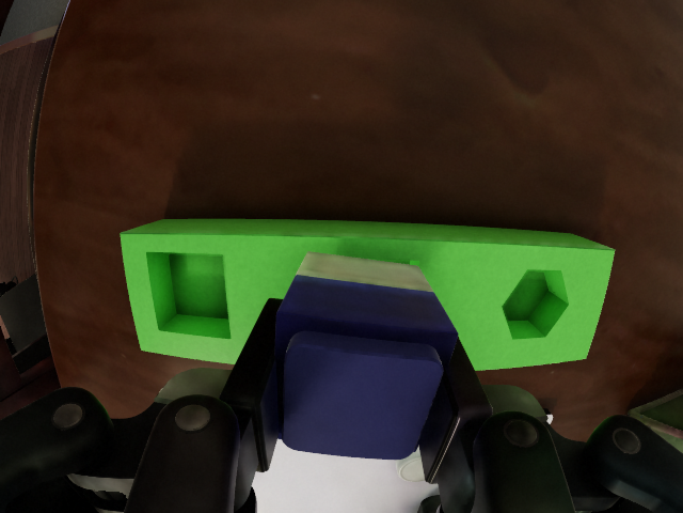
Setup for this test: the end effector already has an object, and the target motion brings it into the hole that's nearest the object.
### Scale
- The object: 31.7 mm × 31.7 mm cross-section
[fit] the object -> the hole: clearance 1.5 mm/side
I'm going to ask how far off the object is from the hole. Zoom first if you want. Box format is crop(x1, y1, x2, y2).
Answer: crop(220, 160, 560, 500)
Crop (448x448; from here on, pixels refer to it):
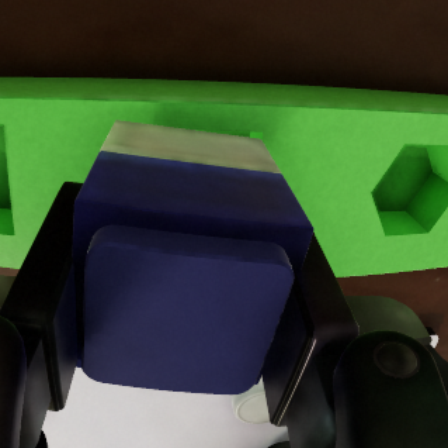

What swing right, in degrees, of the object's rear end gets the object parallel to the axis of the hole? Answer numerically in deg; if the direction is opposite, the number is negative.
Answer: 1

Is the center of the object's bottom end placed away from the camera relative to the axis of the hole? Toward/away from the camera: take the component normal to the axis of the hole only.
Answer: no

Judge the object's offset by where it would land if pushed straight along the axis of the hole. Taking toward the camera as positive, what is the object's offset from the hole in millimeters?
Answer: 7.6 mm

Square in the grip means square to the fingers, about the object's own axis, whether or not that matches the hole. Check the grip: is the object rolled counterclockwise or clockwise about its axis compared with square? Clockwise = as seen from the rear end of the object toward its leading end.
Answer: clockwise

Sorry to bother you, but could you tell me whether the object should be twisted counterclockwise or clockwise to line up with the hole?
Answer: Counterclockwise

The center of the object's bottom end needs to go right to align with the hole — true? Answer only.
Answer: yes

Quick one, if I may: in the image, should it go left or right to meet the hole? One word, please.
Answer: right

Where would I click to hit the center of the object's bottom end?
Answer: (178, 196)

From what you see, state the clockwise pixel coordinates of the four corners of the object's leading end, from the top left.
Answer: (115, 119), (261, 138), (234, 261), (103, 246)

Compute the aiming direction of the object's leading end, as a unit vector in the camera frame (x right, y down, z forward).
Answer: [0.04, -0.28, 0.96]

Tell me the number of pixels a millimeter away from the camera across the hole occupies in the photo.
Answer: 3.4

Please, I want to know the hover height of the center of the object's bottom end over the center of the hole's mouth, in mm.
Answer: 19.2 mm

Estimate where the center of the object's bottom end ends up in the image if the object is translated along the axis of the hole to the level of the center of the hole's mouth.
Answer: (177, 166)
